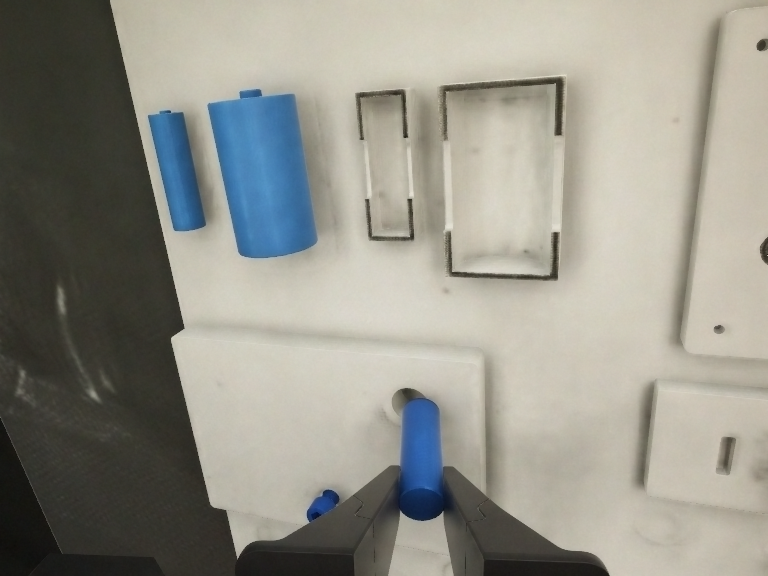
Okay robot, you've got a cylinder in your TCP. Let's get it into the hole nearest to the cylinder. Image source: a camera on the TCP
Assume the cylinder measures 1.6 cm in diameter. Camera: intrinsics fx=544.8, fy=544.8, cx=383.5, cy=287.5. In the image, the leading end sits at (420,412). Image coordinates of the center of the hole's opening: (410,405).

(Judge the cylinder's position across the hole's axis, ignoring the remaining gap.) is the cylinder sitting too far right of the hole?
yes

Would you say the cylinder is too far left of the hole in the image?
No

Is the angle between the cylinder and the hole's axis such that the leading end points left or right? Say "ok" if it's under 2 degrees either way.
left

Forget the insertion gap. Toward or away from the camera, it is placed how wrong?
Too much toward the camera
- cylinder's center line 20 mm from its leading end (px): (421,445)
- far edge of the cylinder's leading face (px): (414,427)
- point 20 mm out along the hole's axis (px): (396,433)
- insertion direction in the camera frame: [0.32, -0.36, 0.88]
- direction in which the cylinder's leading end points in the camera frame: [0.06, -0.42, 0.90]
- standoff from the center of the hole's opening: 4.3 mm
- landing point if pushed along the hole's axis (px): (423,407)
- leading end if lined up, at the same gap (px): (407,411)
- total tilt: 15 degrees
